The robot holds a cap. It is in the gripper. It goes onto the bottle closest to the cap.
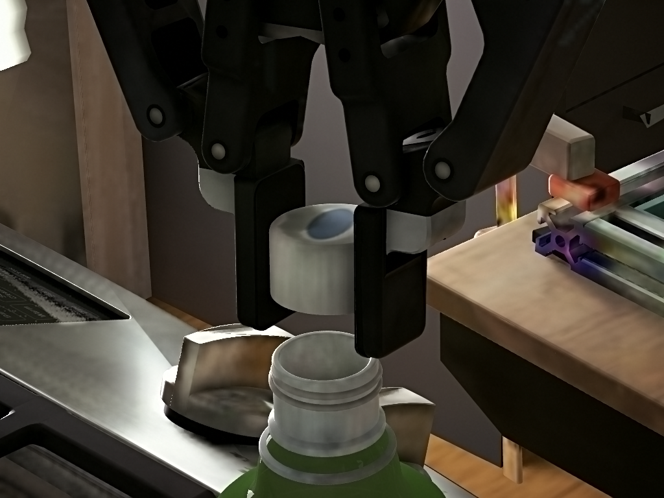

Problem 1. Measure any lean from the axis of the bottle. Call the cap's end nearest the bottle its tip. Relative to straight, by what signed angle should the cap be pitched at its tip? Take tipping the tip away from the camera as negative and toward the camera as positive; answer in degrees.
-6.5°

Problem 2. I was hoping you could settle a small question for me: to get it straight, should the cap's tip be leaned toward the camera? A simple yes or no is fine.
No

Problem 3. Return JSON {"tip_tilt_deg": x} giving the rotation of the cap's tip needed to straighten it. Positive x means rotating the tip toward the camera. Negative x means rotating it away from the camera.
{"tip_tilt_deg": -6.5}

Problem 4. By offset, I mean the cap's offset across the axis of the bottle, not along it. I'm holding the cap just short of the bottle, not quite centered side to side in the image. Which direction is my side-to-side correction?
Leftward.
